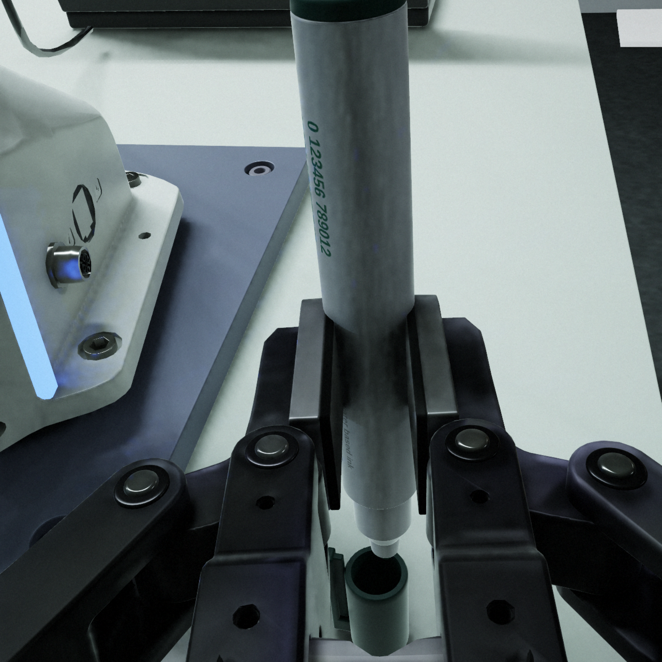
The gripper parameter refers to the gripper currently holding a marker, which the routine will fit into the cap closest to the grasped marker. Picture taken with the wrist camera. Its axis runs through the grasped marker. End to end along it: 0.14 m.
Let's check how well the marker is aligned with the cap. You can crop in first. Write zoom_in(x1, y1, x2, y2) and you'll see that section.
zoom_in(230, 392, 500, 662)
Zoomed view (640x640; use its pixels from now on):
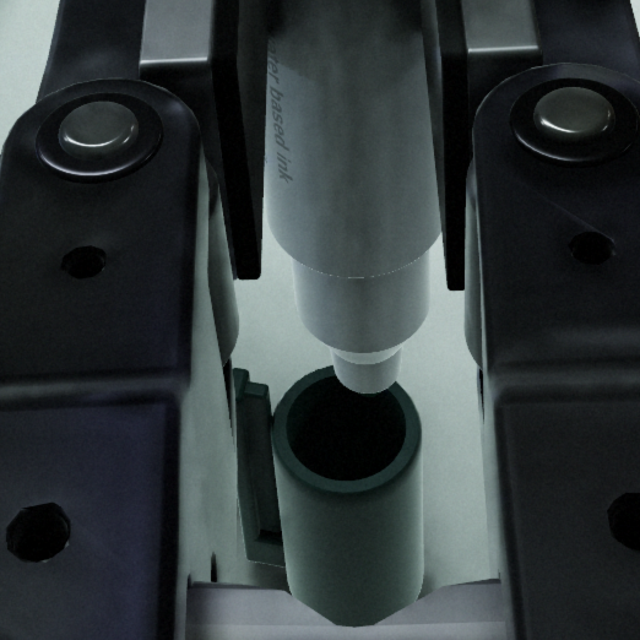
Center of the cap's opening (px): (345, 426)
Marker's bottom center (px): (369, 388)
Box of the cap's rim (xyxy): [285, 375, 406, 481]
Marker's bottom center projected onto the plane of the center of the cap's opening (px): (375, 477)
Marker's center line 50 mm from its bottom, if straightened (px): (347, 64)

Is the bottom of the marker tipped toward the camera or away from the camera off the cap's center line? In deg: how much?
Toward, 1°

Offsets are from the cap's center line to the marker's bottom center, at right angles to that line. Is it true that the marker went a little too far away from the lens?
No

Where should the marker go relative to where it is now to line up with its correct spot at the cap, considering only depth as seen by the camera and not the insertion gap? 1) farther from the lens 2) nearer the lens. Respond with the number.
1

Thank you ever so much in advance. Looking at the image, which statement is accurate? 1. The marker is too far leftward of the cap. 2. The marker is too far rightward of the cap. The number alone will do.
2

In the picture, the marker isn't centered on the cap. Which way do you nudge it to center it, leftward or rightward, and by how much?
Leftward, 3 mm
